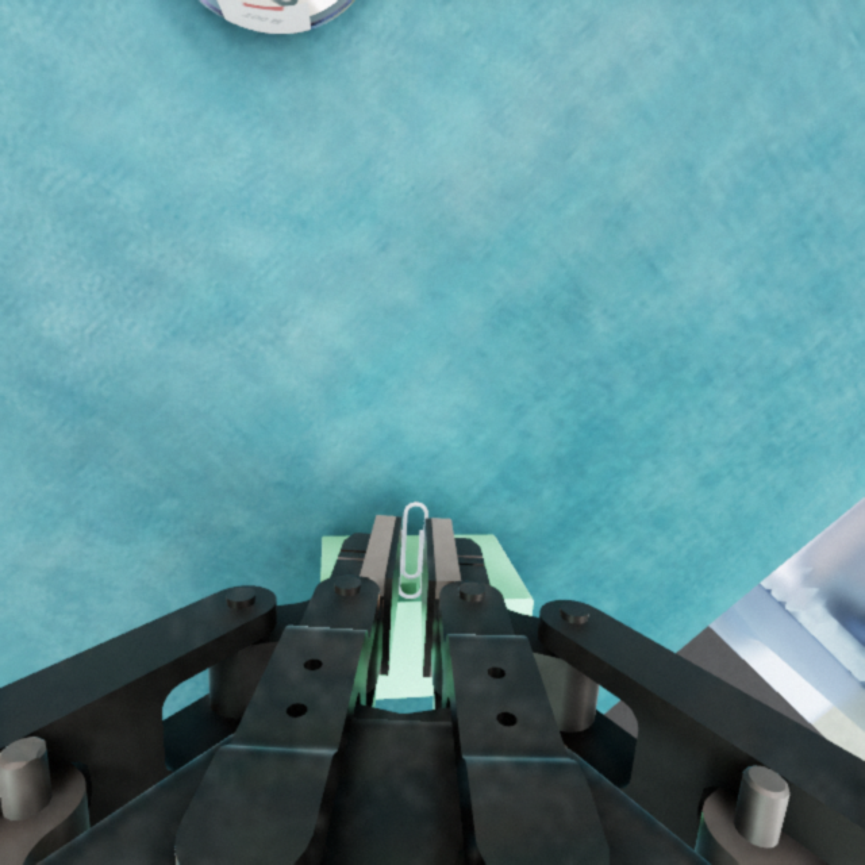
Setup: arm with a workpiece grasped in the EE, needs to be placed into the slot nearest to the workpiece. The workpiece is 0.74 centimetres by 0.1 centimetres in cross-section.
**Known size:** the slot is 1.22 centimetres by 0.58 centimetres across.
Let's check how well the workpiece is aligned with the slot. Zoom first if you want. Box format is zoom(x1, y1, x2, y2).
zoom(300, 490, 460, 650)
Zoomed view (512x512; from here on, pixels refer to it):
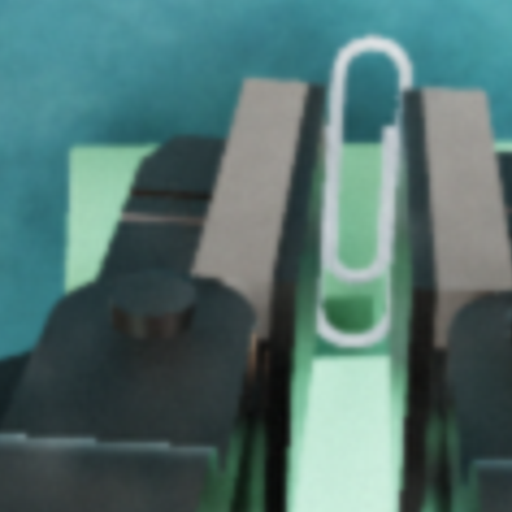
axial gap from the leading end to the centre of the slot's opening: 1 mm
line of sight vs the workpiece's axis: 59°
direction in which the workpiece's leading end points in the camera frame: [-0.06, 0.96, 0.27]
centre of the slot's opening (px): [318, 314]
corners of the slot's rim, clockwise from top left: [246, 299], [383, 295], [392, 330], [251, 334]

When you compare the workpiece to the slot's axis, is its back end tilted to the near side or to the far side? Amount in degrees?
1° to the near side
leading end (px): [352, 346]
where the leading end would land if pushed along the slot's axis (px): [351, 352]
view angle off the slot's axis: 60°

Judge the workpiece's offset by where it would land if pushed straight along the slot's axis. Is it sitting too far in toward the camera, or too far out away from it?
Too far in toward the camera
